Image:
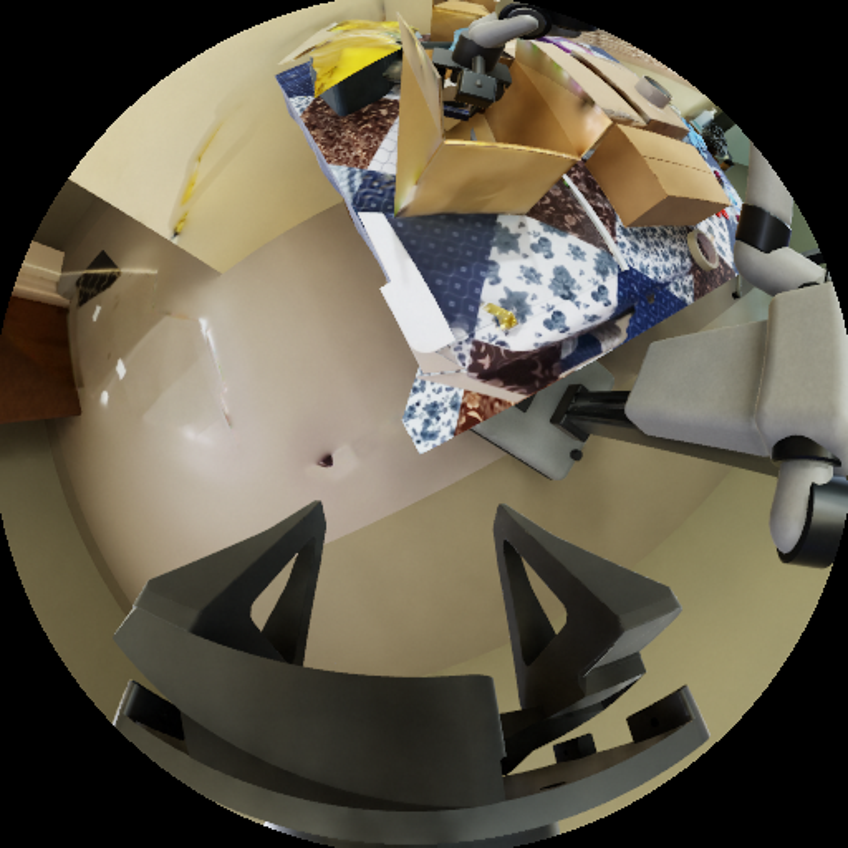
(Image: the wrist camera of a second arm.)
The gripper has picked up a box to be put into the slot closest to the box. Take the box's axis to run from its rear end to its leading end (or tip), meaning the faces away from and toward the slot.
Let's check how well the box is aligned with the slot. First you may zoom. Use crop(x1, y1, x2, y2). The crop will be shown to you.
crop(360, 10, 530, 180)
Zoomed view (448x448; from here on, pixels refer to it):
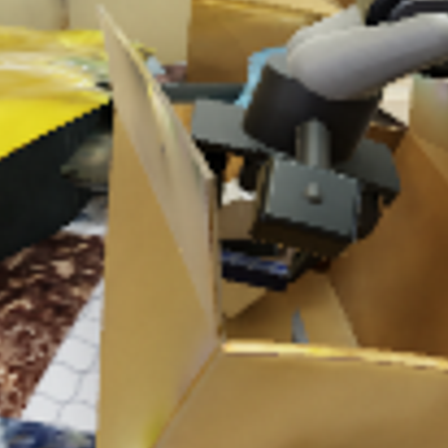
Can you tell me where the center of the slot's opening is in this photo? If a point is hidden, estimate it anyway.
(237, 248)
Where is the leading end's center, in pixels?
(242, 263)
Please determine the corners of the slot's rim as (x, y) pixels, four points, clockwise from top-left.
(194, 240), (280, 240), (277, 256), (194, 257)
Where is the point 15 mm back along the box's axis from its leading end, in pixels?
(242, 269)
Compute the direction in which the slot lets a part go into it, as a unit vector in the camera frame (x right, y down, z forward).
[-0.11, -0.99, -0.08]
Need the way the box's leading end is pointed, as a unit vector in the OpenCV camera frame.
[0.05, -0.98, 0.20]
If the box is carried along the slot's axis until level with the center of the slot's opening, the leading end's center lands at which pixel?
(237, 248)
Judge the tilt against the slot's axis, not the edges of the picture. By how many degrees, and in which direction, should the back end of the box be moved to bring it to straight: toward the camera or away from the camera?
19°, away from the camera
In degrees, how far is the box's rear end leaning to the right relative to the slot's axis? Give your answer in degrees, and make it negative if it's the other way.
-4
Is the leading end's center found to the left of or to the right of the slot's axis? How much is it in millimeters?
Can't tell exactly from this view: probably between 1.0 mm left and 10.0 mm right. I'd look again from closer, or from another side.
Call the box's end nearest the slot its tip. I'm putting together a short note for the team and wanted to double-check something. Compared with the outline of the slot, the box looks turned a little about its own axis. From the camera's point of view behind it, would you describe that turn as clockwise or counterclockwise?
Clockwise
